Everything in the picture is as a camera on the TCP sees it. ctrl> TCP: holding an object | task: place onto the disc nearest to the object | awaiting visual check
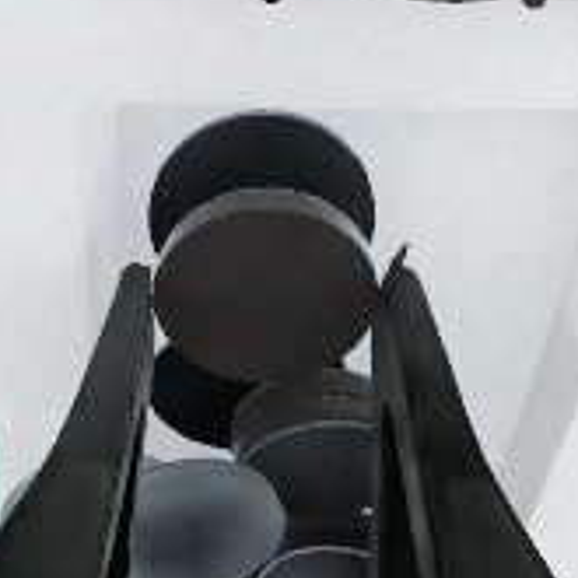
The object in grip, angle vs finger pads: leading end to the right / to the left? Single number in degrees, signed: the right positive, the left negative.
-0.2
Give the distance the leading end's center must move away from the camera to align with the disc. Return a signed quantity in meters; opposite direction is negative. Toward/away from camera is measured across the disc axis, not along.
0.000
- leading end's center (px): [265, 277]
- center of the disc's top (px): [263, 223]
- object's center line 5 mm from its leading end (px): [265, 296]
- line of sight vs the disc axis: 33.0°
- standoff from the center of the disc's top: 0.016 m
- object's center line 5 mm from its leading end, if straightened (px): [266, 296]
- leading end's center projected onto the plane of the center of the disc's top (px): [263, 224]
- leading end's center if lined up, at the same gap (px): [265, 276]
